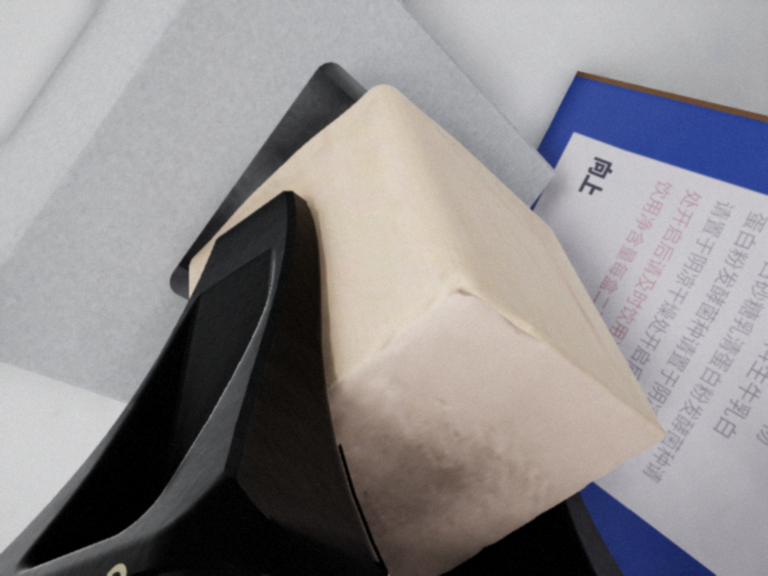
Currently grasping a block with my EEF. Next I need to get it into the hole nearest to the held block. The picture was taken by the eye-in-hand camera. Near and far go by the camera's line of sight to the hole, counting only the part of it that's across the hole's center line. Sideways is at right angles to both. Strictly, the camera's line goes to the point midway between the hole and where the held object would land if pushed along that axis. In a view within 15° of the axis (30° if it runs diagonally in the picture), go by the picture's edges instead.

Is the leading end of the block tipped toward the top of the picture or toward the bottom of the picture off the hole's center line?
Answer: Up
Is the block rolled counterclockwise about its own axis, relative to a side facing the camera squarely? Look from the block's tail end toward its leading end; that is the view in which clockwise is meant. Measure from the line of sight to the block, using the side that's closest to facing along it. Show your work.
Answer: Across its leading end, its midline runs from (284, 319) to (475, 156)
Square to the camera, that would run from (246, 280) to (501, 205)
So it's rolled about 30° counterclockwise
Final answer: Yes
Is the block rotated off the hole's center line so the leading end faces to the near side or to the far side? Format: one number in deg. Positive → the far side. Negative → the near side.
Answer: 8
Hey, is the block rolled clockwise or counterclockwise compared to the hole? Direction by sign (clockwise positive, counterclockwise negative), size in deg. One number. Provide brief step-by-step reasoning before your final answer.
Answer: Across its leading end, its midline runs from (284, 319) to (475, 156)
Matched to the hole, that would run from (282, 318) to (477, 158)
So it's rolled about 1° counterclockwise
Final answer: -1
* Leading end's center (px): (374, 243)
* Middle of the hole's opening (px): (335, 234)
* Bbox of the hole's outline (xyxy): [162, 54, 476, 373]
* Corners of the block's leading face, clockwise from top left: (180, 259), (380, 68), (552, 228), (369, 369)
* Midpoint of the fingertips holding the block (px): (388, 307)
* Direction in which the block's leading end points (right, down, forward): [-0.19, -0.67, 0.72]
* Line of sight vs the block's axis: 41°
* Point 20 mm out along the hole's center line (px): (382, 271)
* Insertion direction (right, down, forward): [-0.55, -0.45, 0.70]
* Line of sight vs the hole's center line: 40°
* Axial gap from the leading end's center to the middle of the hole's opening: 13.8 mm
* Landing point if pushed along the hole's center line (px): (342, 218)
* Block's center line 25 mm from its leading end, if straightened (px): (442, 295)
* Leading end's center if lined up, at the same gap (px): (367, 259)
